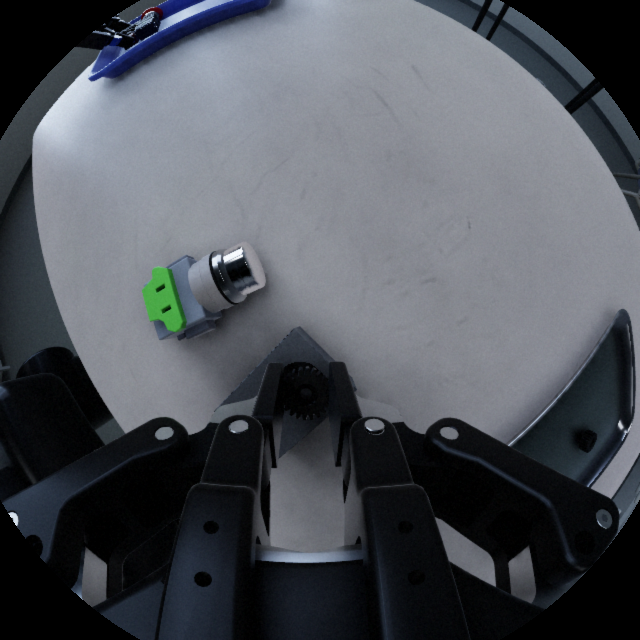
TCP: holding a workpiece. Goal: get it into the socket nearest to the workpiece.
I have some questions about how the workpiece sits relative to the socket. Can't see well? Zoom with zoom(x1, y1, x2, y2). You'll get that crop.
zoom(260, 310, 380, 430)
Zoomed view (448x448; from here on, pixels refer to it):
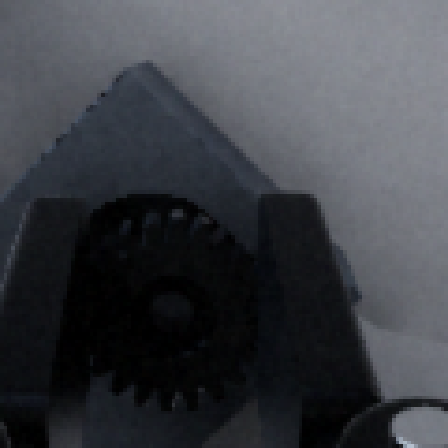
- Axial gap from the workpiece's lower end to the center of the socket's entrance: 5.3 mm
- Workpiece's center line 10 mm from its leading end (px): (172, 314)
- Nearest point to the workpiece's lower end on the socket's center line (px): (147, 295)
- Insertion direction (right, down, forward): [0.03, -0.02, 1.00]
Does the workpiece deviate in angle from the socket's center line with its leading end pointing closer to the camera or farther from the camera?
Farther
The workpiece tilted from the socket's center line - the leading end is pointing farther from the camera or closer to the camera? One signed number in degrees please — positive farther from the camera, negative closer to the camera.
8
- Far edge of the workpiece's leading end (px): (143, 381)
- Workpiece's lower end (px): (172, 298)
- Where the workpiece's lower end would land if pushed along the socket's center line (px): (175, 286)
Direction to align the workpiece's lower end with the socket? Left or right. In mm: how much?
Left, 3.0 mm
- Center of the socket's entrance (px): (151, 283)
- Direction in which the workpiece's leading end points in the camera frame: [-0.05, 0.11, 0.99]
